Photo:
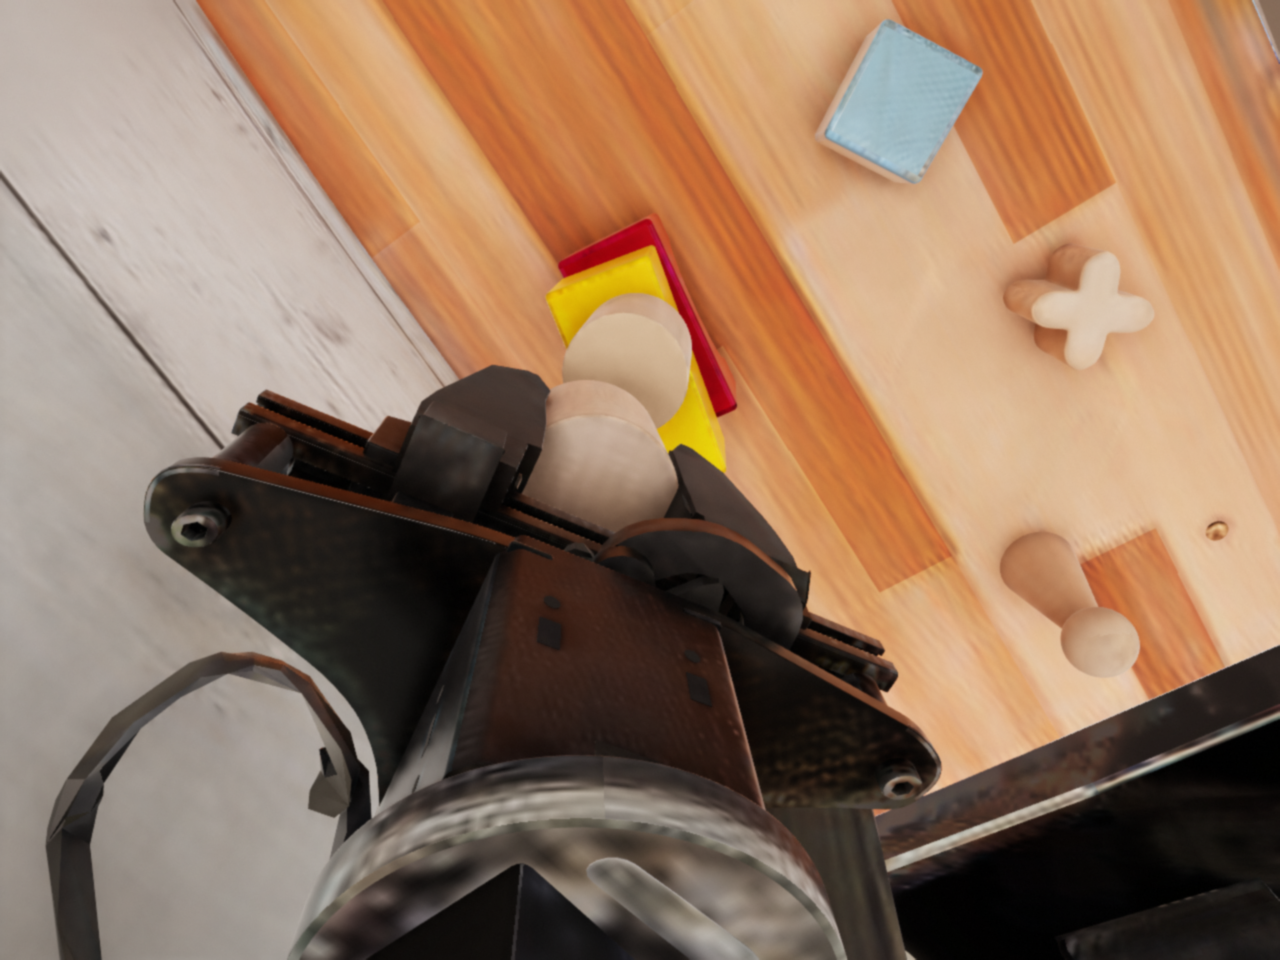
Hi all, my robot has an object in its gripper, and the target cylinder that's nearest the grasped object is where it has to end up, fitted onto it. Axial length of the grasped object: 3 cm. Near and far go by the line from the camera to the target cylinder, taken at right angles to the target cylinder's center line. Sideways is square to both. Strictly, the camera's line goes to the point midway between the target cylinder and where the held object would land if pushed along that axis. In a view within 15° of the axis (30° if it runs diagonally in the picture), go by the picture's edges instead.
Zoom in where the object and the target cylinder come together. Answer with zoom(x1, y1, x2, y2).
zoom(380, 210, 690, 520)
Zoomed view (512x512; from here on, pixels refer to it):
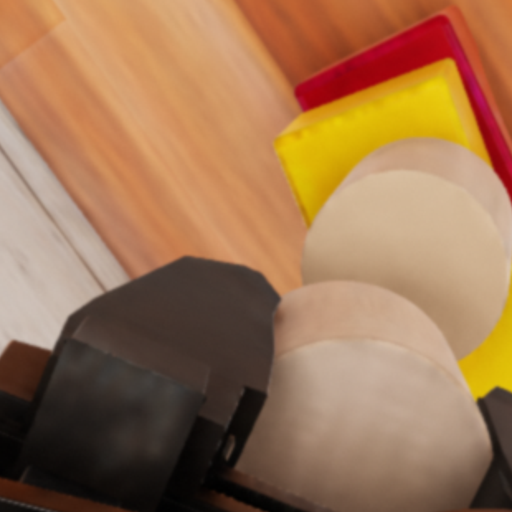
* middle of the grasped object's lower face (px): [340, 398]
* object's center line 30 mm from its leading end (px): [351, 479]
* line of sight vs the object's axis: 15.9°
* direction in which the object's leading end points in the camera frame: [-0.10, -0.30, 0.95]
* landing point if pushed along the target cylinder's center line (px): [366, 341]
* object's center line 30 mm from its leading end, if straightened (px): [298, 494]
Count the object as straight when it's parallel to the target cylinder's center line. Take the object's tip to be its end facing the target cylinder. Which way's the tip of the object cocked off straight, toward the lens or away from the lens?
Away
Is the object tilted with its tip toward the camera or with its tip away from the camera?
It's tilted 6.9° with its tip away from the camera.
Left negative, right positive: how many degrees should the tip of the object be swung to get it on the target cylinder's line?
8.2°
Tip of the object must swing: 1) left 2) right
2
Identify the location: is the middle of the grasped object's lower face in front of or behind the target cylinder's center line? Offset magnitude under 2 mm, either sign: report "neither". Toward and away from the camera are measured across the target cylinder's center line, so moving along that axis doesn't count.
behind
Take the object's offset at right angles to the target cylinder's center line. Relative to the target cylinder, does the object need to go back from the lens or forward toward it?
Forward toward the lens, 10.7 mm.
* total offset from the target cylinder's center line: 10.8 mm
